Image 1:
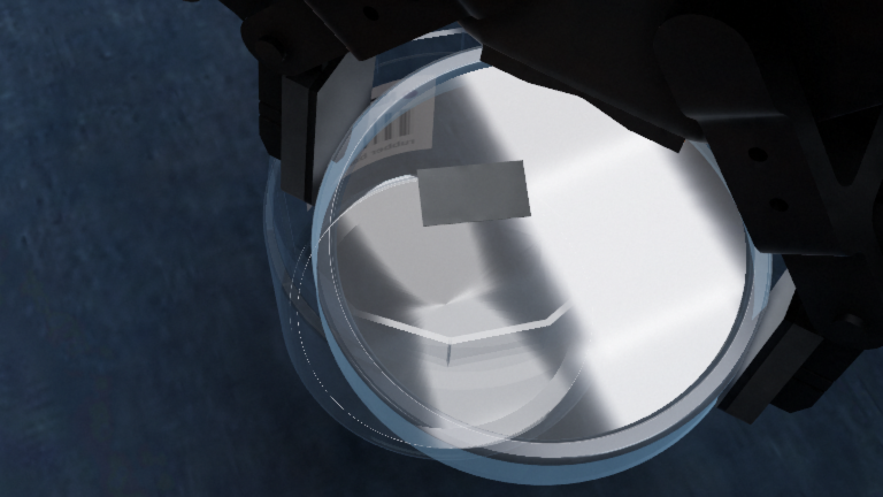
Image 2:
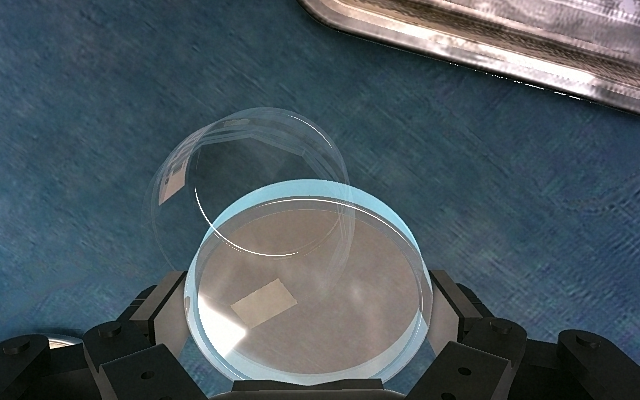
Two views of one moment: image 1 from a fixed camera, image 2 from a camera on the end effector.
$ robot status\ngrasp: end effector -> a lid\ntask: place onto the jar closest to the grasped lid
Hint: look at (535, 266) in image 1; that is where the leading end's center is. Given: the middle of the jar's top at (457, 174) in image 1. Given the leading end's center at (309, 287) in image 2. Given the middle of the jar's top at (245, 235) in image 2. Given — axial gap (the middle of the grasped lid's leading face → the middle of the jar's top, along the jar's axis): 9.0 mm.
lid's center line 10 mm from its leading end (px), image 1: (539, 245)
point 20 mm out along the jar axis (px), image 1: (462, 119)
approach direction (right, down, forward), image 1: [-0.04, 0.47, 0.88]
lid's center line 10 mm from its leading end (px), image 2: (308, 303)
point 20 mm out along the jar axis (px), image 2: (233, 258)
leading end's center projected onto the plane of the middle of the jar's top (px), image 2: (310, 275)
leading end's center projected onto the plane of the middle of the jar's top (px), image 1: (530, 287)
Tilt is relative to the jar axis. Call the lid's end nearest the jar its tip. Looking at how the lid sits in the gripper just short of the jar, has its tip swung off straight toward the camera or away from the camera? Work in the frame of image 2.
Its tip has swung 4° toward the camera.
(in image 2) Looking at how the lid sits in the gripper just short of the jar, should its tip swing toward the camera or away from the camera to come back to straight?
Its tip should swing 4° away from the camera.
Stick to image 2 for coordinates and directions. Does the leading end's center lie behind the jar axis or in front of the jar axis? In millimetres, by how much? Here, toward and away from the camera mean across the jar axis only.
9.6 mm behind
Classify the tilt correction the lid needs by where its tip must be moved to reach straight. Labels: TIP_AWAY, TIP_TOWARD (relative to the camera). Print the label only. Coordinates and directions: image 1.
TIP_TOWARD
